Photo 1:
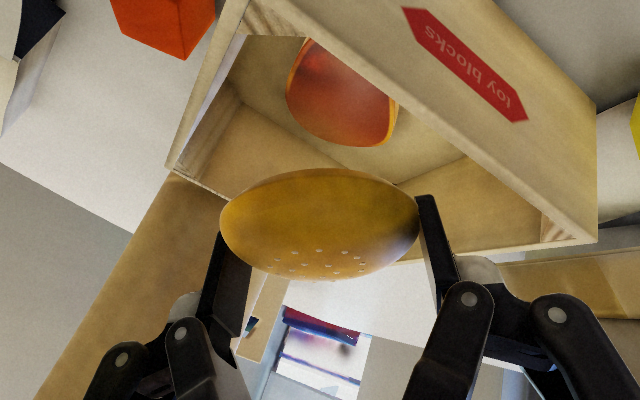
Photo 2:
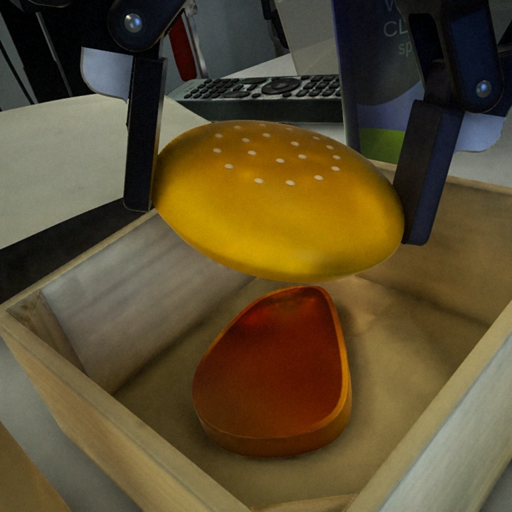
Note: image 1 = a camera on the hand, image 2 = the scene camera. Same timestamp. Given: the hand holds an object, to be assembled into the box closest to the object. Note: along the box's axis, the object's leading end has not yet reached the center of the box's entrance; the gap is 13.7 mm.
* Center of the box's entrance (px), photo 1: x=332, y=196
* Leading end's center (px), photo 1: x=320, y=217
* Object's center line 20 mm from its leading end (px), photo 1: x=322, y=266
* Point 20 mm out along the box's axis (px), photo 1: x=317, y=239
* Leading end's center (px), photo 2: x=271, y=211
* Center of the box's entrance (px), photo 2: x=279, y=262
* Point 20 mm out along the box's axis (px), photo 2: x=266, y=204
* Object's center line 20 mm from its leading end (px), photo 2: x=285, y=149
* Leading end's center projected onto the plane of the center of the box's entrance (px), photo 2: x=279, y=249
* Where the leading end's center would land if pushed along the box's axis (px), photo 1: x=330, y=188
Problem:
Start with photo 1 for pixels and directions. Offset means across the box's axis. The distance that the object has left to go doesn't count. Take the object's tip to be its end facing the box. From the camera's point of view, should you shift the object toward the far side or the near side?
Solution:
The far side
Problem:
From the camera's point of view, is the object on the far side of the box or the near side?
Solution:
The near side
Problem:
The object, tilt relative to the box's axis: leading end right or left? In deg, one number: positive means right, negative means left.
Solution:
-20
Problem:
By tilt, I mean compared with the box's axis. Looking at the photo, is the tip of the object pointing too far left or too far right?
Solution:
It's pointing too far left.
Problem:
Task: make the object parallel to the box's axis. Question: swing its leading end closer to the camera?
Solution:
Yes
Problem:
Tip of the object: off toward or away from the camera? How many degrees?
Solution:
Away, 8°
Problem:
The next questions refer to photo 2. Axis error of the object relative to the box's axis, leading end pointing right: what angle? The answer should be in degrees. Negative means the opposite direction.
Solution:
-21
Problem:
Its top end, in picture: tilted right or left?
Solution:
right
